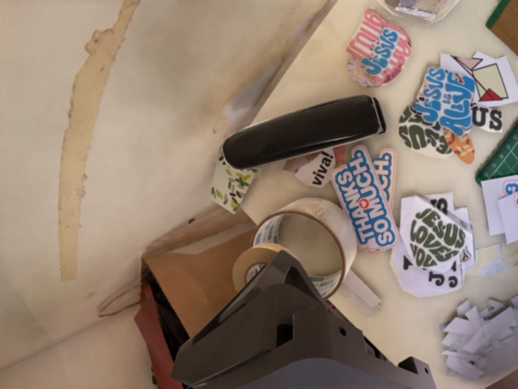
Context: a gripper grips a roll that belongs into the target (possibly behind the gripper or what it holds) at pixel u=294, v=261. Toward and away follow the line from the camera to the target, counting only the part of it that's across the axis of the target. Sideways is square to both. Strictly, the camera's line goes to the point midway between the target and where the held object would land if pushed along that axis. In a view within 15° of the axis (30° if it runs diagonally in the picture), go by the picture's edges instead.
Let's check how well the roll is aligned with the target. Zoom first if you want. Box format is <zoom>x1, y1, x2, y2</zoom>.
<zoom>210, 170, 370, 330</zoom>
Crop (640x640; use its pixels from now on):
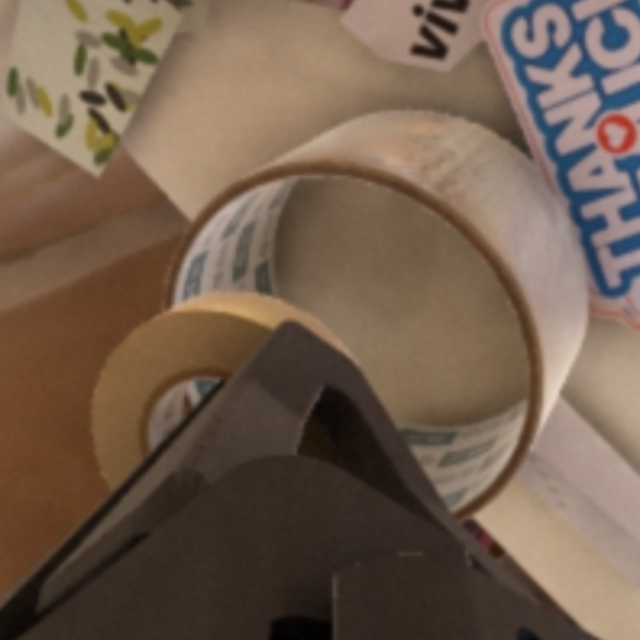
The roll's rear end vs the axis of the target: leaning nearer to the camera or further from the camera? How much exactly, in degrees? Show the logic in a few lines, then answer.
Leading end at [247, 423]
10 mm back along its center line: [222, 445]
If it were straight, that would be at [217, 450]
The difference has a component of 6.6 px nearer to the camera
At about 4.51 px/mm, that's 6.6 / 4.51 = 1.5 mm
Its rear end leans asin(1.5 / 10) = 9° that way, so its leading end points further from the camera
Answer: 9° nearer
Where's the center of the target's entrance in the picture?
[338, 365]
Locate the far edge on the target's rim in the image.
[233, 464]
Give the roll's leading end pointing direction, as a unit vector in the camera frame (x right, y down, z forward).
[0.44, -0.08, 0.89]
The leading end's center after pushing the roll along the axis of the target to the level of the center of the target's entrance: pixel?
[322, 352]
